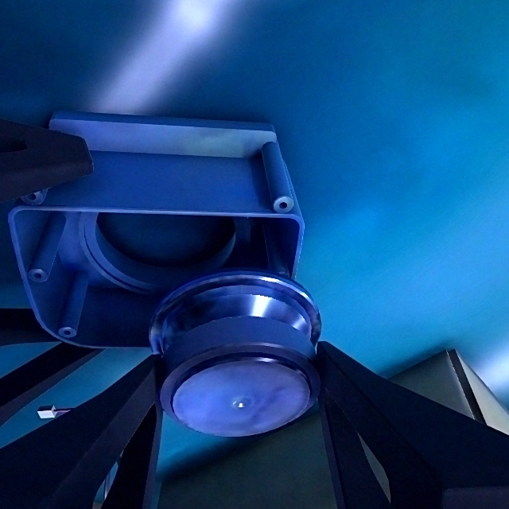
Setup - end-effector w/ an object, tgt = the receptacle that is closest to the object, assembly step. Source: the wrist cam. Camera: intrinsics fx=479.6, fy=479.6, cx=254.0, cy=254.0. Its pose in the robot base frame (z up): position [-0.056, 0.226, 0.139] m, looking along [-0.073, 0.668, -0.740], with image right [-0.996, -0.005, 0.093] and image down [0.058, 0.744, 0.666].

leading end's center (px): (235, 328)
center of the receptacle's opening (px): (163, 288)
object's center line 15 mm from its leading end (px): (239, 368)
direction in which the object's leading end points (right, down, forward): [-0.10, -0.66, 0.74]
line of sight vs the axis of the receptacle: 46°
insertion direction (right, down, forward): [-0.09, -0.67, 0.74]
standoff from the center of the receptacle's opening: 6.8 mm
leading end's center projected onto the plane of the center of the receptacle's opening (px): (234, 311)
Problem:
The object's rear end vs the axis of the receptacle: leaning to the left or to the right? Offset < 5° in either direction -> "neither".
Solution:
neither
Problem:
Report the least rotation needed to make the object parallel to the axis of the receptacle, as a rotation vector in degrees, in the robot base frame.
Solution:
[0, 0, 0]
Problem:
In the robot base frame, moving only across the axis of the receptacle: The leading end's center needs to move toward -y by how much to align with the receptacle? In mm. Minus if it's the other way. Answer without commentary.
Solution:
12.6
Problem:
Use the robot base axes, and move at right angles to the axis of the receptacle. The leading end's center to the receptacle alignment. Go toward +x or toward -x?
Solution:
+x
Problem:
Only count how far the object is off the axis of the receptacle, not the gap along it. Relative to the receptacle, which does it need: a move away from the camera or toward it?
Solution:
toward
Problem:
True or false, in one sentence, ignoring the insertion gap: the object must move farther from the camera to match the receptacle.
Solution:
False, it must not move farther from the camera.
